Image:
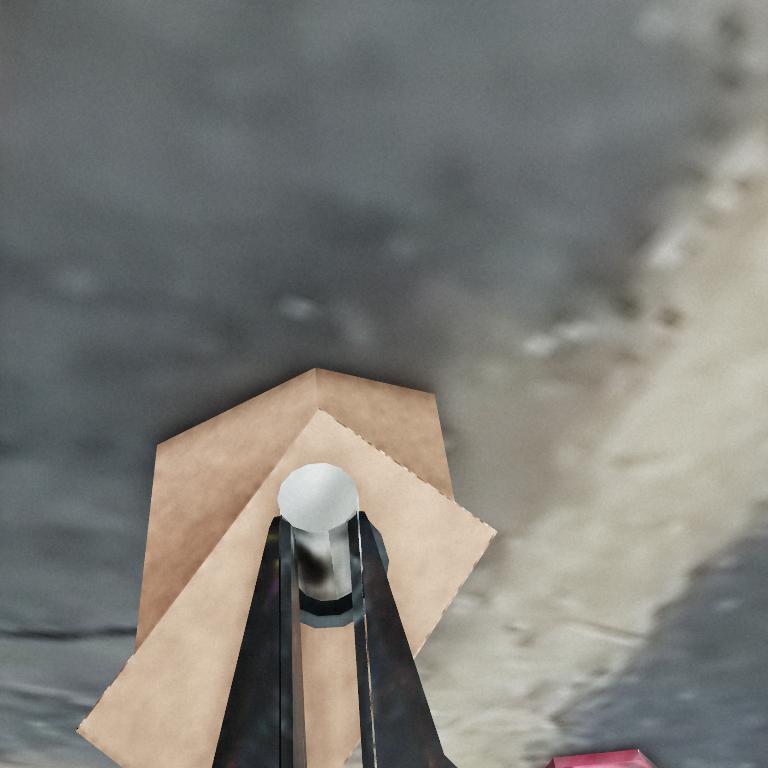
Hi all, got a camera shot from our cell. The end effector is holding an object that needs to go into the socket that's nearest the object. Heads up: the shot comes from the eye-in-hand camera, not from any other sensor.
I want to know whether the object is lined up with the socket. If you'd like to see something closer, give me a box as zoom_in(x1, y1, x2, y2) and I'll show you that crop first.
zoom_in(230, 450, 450, 670)
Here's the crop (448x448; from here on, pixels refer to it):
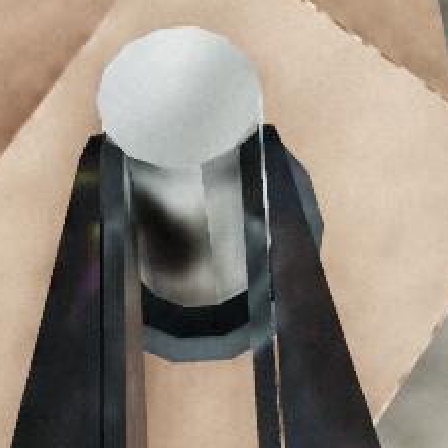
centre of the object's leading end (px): [199, 241]
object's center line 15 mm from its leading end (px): [182, 119]
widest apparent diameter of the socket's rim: 211 px
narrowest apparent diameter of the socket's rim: 204 px
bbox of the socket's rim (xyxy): [94, 130, 297, 338]
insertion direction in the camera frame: [-0.06, 0.29, 0.96]
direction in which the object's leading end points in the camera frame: [0.02, 0.62, 0.79]

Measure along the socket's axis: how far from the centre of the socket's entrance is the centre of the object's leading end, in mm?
Hard to tell from nearly end-on: about 10 to 25 mm. A look from the side would help.
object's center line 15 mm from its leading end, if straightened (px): [199, 214]
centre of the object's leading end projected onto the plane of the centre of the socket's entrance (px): [199, 263]

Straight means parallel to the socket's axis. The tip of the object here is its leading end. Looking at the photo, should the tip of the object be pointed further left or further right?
It should be pointed further left.

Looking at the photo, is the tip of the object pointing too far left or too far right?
It's pointing too far right.

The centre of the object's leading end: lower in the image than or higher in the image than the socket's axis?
lower

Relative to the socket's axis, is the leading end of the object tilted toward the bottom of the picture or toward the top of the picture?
down

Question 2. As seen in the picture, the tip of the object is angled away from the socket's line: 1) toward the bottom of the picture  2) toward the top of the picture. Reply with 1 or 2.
1
